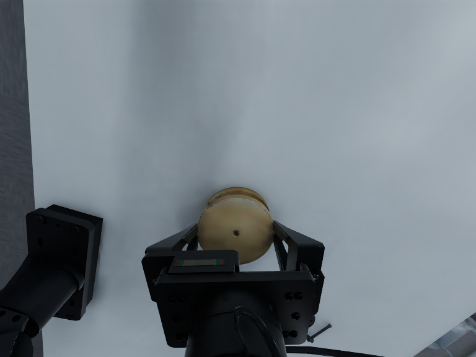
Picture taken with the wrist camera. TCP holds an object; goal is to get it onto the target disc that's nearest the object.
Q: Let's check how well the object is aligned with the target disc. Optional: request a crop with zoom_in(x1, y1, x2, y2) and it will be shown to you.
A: zoom_in(140, 150, 270, 280)
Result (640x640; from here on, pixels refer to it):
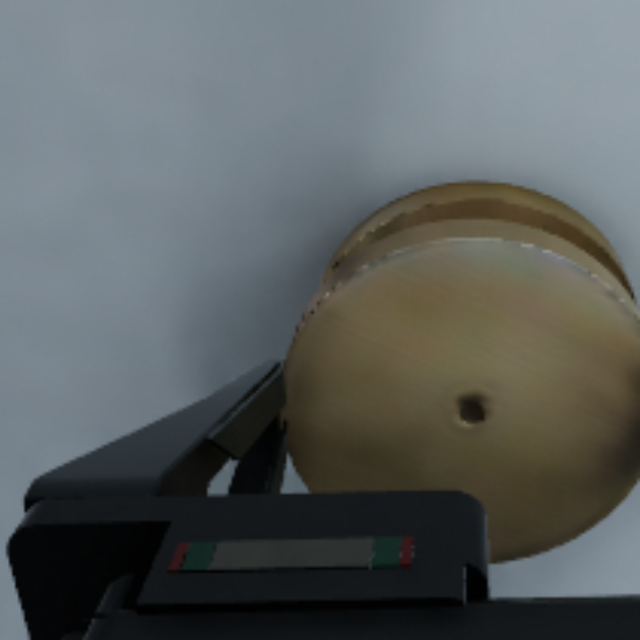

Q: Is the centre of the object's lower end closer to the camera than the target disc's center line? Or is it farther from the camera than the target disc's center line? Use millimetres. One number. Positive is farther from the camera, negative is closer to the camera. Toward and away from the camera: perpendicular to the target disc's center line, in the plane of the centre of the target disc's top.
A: -4.6

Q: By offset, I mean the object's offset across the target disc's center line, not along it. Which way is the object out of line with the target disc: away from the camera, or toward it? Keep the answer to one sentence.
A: It is out of line toward the camera.

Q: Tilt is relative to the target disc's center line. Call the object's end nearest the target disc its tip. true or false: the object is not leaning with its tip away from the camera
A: false

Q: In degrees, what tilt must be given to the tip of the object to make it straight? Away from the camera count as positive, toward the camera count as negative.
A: -4°

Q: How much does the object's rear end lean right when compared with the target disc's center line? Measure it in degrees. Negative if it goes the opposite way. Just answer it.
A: 0

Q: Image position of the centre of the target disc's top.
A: (476, 348)

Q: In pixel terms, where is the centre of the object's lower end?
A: (471, 386)

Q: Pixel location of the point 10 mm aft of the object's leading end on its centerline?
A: (471, 411)

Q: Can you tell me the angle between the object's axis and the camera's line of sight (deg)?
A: 34

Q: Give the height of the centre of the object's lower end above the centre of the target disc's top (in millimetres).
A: 21.5

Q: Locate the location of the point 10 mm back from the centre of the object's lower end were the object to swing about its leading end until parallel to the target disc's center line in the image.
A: (472, 413)

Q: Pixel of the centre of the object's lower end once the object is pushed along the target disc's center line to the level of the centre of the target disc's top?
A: (470, 334)

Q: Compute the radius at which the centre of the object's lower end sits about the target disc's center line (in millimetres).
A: 4.7
